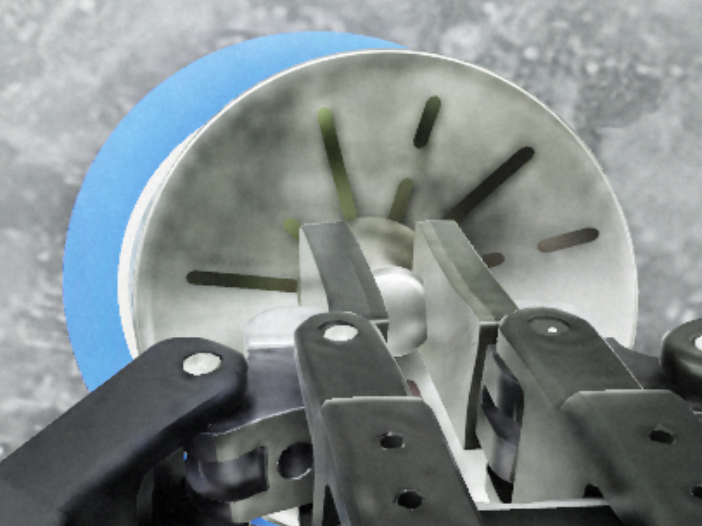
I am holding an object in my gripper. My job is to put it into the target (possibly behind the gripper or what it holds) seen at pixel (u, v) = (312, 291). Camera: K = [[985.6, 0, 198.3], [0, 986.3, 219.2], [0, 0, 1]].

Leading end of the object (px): [367, 288]
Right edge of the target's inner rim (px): [504, 295]
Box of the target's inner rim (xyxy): [127, 102, 502, 470]
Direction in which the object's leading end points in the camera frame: [0.02, -0.06, 1.00]
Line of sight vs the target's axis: 11 degrees
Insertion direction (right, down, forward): [0.11, -0.12, 0.99]
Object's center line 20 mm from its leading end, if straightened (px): [374, 312]
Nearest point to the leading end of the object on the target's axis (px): [312, 308]
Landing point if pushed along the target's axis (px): [362, 272]

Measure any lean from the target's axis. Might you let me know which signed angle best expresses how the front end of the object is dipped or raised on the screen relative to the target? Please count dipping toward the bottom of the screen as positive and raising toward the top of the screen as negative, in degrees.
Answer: +4°

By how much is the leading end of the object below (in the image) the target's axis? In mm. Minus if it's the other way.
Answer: -4.0

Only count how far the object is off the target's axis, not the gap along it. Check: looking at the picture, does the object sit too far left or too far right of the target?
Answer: Too far right

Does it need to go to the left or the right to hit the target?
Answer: left

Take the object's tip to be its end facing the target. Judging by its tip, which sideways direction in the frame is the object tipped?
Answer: Left

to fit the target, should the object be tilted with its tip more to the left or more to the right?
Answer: right
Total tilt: 6 degrees
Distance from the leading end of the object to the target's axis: 10.8 mm
